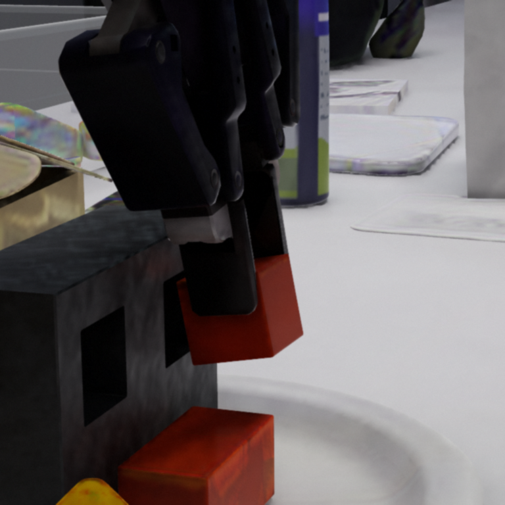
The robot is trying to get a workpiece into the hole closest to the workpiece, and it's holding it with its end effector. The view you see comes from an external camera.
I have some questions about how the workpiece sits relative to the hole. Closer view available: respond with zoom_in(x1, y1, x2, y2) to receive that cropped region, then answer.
zoom_in(110, 220, 300, 410)
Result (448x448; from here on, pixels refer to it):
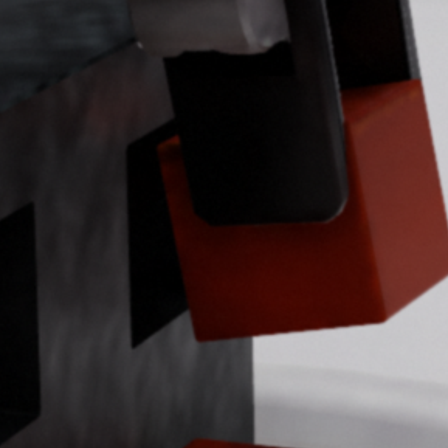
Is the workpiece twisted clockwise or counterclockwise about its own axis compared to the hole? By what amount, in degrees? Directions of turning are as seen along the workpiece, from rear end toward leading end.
Clockwise, 1°
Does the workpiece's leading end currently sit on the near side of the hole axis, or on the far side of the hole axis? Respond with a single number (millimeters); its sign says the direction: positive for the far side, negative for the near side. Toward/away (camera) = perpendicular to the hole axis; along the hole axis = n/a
-2.3
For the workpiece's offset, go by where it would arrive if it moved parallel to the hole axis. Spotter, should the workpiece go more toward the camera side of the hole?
No
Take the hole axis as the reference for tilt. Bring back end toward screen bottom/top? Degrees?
Toward screen bottom, 10°
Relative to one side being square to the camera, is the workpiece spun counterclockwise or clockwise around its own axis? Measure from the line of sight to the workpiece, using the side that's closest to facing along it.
Counterclockwise
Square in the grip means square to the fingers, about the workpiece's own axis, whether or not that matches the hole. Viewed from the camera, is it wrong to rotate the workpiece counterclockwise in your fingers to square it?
No
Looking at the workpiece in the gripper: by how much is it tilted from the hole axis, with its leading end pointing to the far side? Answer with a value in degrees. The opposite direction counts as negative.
5
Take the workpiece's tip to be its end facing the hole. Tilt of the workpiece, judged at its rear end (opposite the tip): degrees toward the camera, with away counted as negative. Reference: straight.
5°
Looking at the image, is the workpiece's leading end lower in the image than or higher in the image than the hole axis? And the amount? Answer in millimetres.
Higher, 0.8 mm
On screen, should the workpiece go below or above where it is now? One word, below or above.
below
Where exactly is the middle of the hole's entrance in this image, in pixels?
(170, 221)
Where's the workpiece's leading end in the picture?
(216, 220)
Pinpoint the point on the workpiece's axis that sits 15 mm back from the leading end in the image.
(314, 208)
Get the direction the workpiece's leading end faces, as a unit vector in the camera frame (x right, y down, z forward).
[-0.91, 0.12, 0.40]
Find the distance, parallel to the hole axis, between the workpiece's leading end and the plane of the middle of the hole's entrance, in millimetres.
7.8 mm
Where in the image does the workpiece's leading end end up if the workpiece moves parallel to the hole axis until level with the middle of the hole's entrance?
(164, 215)
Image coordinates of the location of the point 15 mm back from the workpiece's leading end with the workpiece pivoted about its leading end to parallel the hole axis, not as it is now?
(317, 228)
